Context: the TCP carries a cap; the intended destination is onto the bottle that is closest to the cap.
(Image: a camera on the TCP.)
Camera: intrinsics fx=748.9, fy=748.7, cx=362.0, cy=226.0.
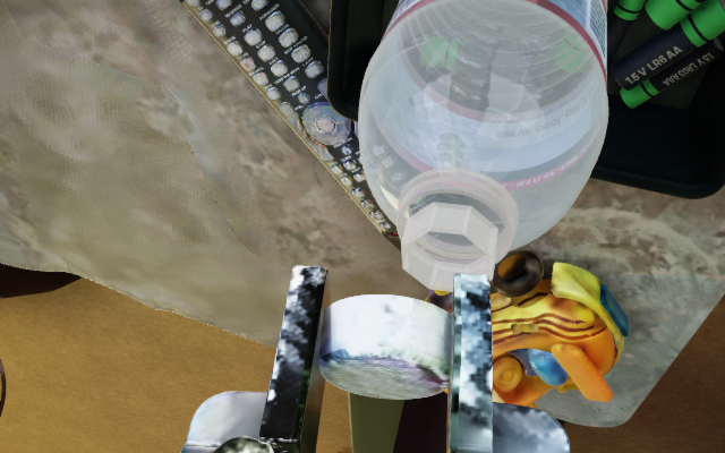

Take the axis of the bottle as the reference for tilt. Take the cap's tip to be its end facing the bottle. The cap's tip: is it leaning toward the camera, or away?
toward
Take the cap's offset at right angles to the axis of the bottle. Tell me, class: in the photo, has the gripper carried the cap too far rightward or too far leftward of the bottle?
It has carried it too far leftward.
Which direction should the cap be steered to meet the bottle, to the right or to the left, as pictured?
It should be steered to the right.
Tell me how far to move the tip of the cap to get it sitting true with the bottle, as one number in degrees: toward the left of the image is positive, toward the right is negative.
-9°
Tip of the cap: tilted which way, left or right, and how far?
9° to the left
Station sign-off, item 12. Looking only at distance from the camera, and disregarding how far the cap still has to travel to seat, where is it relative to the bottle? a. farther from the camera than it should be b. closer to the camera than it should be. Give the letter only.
b
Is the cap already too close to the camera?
Yes
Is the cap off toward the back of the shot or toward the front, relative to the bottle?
Toward the front
